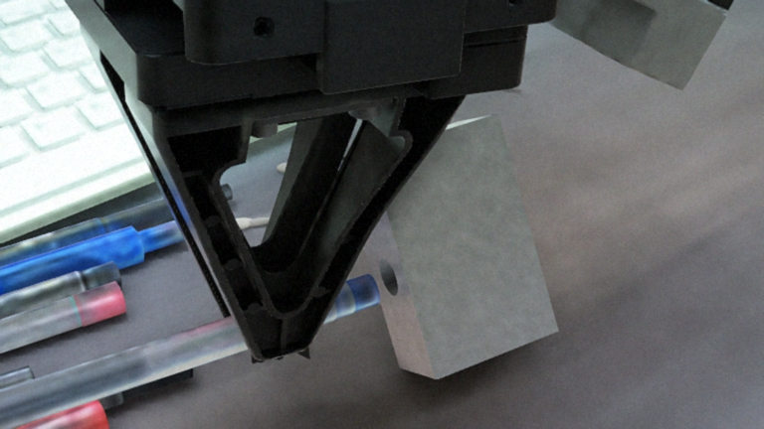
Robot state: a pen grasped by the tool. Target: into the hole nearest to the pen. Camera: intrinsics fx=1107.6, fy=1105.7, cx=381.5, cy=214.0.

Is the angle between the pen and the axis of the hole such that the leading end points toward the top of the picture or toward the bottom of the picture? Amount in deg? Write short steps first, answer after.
Leading end at (374, 288)
50 mm back along its center line: (170, 355)
If it were straight, that would be at (171, 361)
The difference has a component of 6.0 px toward the top of the picture
At about 4.58 px/mm, that's 6.0 / 4.58 = 1.3 mm
Its tail end leans asin(1.3 / 50) = 1° that way, so its leading end points toward the bottom of the picture
Answer: Down, 1 degree

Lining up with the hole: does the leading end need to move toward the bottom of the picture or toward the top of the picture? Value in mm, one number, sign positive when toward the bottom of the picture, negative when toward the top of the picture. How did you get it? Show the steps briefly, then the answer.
Leading end at (374, 288), hole at (388, 276)
Gap along the axis ≈ 3.1 mm
Pushed straight in, it lands at (386, 284)
Its miss has a component of 6.2 px toward the bottom of the picture
Scale that way ≈ 4.26 px/mm
Offset = 6.2 / 4.26 = 1.5 mm
Answer: -1.5

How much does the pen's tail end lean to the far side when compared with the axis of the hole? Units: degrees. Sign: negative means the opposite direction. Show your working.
Leading end at (374, 288)
50 mm back along its center line: (170, 355)
If it were straight, that would be at (171, 361)
The difference has a component of 0.7 px to the near side
At about 0.65 px/mm, that's 0.7 / 0.65 = 1.1 mm
Its tail end leans asin(1.1 / 50) = 1° that way, so its leading end points to the far side
Answer: -1

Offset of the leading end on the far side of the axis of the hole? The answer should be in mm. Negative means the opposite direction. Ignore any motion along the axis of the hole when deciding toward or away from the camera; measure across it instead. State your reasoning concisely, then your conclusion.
Leading end at (374, 288), hole at (388, 276)
Gap along the axis ≈ 3.1 mm
Pushed straight in, it lands at (386, 284)
Its miss has a component of 4.7 px to the far side
Scale that way ≈ 1.44 px/mm
Offset = 4.7 / 1.44 = 3.3 mm
Answer: 3.3

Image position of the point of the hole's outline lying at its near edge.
(395, 274)

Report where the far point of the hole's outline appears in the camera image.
(382, 279)

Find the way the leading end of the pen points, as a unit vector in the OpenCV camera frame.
[0.89, -0.27, 0.37]

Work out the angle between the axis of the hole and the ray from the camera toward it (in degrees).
70 degrees

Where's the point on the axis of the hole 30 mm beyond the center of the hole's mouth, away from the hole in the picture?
(269, 319)
